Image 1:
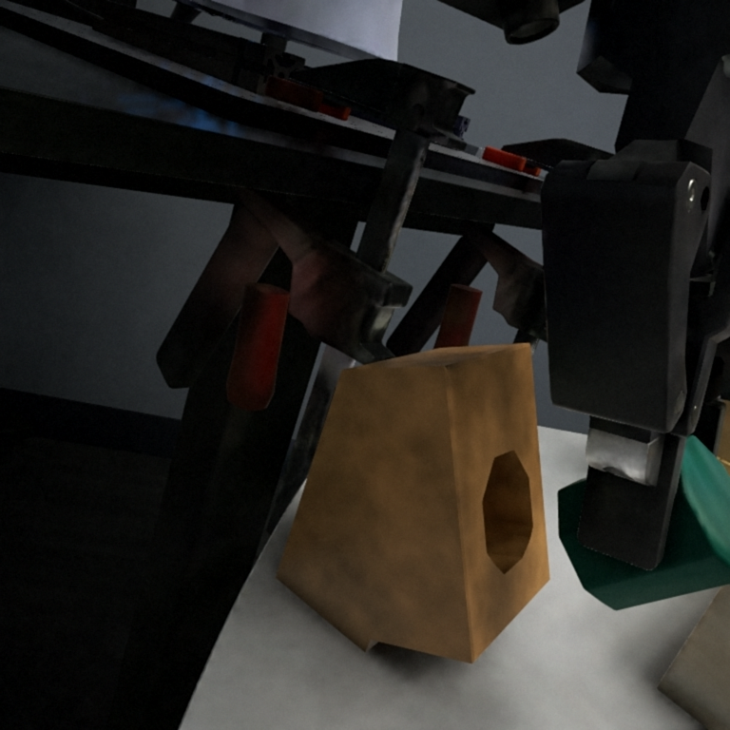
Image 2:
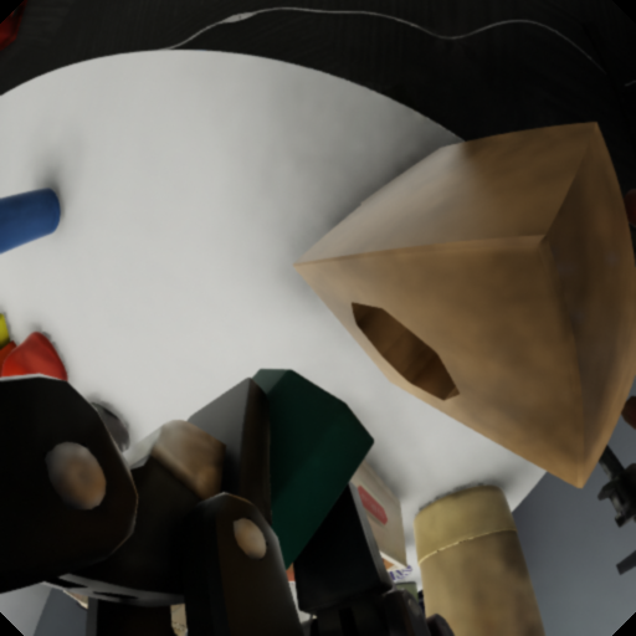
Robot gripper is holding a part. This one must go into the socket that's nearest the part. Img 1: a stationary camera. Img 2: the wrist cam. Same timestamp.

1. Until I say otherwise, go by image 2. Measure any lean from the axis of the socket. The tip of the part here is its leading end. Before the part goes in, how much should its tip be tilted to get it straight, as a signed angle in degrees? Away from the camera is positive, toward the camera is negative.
-23°
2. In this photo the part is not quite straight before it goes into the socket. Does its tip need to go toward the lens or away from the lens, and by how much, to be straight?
Toward the lens, 23°
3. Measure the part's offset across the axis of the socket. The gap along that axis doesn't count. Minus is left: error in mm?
-6.4 mm
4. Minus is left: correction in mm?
6.4 mm
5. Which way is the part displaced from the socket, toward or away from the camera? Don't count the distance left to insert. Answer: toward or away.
away
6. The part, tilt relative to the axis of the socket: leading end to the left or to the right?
left
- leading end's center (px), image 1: [594, 542]
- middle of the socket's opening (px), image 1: [510, 510]
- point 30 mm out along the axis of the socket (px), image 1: [599, 518]
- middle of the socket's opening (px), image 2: [403, 356]
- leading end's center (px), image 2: [317, 413]
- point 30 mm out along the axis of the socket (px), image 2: [329, 432]
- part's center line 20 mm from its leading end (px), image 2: [275, 467]
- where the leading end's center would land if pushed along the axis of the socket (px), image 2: [385, 344]
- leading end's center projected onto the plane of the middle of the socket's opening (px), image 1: [508, 532]
